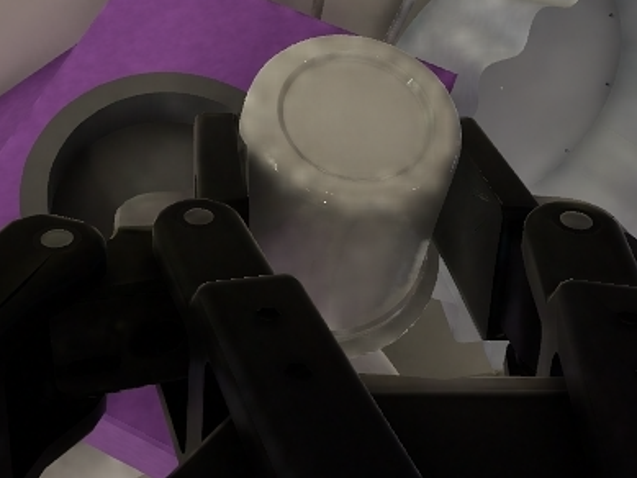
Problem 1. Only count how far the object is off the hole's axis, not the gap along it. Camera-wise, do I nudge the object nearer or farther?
farther
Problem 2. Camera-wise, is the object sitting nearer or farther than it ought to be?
nearer
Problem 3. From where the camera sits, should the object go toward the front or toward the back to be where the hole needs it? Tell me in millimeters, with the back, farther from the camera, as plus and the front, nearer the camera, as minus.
+4.2 mm
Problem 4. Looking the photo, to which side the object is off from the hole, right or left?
Right
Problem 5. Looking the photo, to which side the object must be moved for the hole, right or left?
Left
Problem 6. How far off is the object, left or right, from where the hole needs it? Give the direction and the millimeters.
30.4 mm right
